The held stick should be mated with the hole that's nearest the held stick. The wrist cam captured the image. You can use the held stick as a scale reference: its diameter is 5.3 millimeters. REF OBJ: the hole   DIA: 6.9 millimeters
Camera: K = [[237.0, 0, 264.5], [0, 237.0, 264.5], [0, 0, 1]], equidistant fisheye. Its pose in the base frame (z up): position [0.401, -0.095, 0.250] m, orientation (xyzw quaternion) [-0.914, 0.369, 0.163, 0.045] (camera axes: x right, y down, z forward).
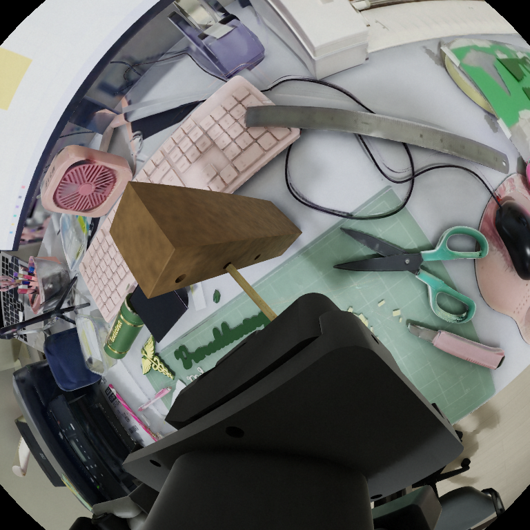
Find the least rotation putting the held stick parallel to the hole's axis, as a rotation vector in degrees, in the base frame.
[-1, 0, 1]
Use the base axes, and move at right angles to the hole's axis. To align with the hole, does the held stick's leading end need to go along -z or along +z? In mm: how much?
0.1 mm +z
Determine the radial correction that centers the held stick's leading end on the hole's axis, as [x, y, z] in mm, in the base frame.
[-0.3, 0.0, 0.1]
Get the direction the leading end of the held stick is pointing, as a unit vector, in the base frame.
[0.01, 1.00, 0.02]
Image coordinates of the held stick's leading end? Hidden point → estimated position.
(228, 266)
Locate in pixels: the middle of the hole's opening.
(227, 265)
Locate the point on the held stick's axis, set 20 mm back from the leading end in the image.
(248, 288)
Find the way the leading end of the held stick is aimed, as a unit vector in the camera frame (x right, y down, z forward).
[-0.66, -0.73, 0.18]
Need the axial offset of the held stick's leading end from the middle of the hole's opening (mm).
0.9
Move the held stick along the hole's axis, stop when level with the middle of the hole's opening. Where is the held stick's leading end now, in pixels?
(227, 265)
